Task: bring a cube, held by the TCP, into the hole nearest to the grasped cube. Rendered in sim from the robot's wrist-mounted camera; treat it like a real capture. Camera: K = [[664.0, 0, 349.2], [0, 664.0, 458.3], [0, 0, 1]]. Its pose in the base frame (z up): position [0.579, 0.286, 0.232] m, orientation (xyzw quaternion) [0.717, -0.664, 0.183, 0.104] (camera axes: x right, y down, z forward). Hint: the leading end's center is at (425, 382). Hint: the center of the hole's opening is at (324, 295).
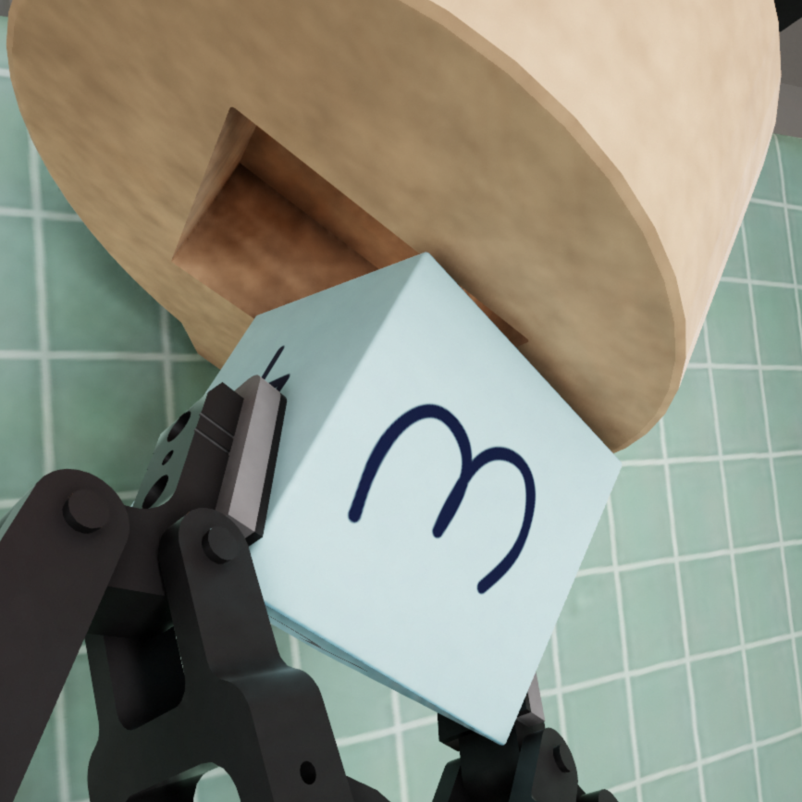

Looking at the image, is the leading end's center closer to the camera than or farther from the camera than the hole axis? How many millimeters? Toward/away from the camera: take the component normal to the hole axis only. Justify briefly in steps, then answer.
Leading end at (425, 382), hole at (324, 295)
Gap along the axis ≈ 3.4 mm
Pushed straight in, it lands at (431, 371)
Its miss has a component of 13.8 px farther from the camera
Scale that way ≈ 1.94 px/mm
Offset = 13.8 / 1.94 = 7.1 mm
Answer: 7.1 mm farther
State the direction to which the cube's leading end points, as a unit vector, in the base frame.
[0.89, -0.46, 0.00]
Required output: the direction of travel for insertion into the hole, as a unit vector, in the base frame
[0.90, -0.44, 0.00]
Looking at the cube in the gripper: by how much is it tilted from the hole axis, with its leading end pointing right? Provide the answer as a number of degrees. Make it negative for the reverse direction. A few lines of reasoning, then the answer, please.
Leading end at (425, 382)
50 mm back along its center line: (326, 564)
If it were straight, that would be at (331, 566)
The difference has a component of 5.1 px left
At about 4.5 px/mm, that's 5.1 / 4.5 = 1.1 mm
Its back end leans asin(1.1 / 50) = 1° that way, so its leading end points right
Answer: 1
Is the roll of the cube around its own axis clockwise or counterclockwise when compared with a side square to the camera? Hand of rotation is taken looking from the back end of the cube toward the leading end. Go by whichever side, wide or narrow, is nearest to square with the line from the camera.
clockwise
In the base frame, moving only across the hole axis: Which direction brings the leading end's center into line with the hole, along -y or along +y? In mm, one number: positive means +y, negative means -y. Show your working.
Move right ≈ -30.9 mm, along [-0.43, -0.87, 0.26]
Move farther from the camera ≈ -7.1 mm, along [-0.11, -0.23, -0.97]
y: -30.9 × -0.87 + -7.1 × -0.23 = 28.5 mm
Answer: 28.5
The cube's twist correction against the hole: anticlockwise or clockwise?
The twist correction is anticlockwise.
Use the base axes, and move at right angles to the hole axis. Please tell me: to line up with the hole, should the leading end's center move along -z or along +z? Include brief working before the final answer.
Move right ≈ -30.9 mm, along [-0.43, -0.87, 0.26]
Move farther from the camera ≈ -7.1 mm, along [-0.11, -0.23, -0.97]
z: -30.9 × 0.26 + -7.1 × -0.97 = -1.1 mm
Answer: -z
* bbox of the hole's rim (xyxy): [170, 105, 530, 404]
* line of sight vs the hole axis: 63°
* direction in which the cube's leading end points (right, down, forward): [0.47, -0.83, 0.29]
